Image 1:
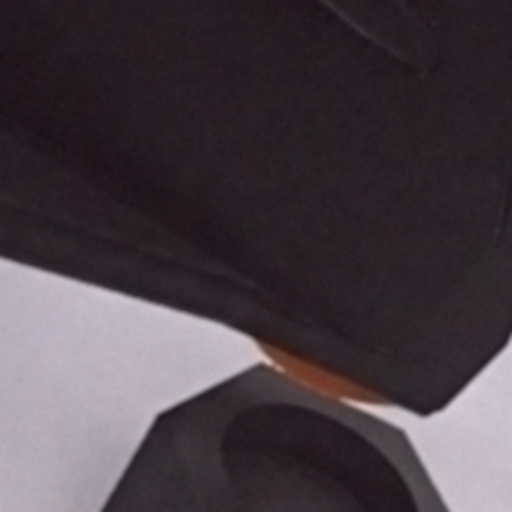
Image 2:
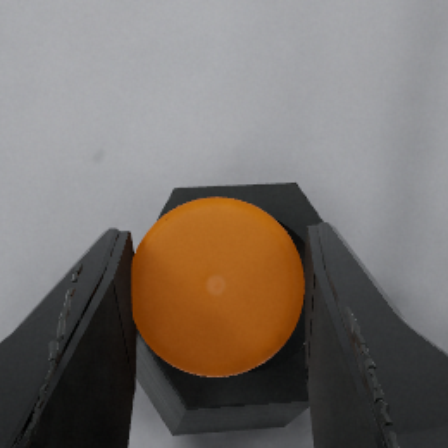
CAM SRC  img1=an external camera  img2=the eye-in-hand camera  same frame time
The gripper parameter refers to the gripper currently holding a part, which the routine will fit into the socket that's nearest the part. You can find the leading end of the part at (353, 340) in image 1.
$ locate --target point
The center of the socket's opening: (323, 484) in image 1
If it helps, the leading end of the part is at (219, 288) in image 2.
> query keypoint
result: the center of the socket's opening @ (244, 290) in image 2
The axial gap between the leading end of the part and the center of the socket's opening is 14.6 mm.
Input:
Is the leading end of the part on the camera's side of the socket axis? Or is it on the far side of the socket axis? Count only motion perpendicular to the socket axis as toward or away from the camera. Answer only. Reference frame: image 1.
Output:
Far side
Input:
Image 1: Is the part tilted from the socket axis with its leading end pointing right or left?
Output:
Right
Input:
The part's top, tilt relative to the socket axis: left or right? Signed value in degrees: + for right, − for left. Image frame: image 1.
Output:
-13
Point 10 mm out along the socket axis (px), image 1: (372, 413)
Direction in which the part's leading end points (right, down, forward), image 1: [-0.29, 0.78, 0.56]
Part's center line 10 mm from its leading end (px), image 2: (215, 285)
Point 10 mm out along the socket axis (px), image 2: (252, 273)
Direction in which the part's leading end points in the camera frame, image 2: [0.00, 0.24, 0.97]
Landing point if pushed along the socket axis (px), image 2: (209, 311)
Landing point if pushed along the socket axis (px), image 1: (282, 445)
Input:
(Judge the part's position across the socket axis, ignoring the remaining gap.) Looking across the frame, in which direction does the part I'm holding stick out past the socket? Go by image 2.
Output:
To the left.
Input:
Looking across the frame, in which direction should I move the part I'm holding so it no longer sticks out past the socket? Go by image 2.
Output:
To the right.
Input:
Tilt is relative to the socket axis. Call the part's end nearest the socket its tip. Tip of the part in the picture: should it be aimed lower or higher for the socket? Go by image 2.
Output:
lower
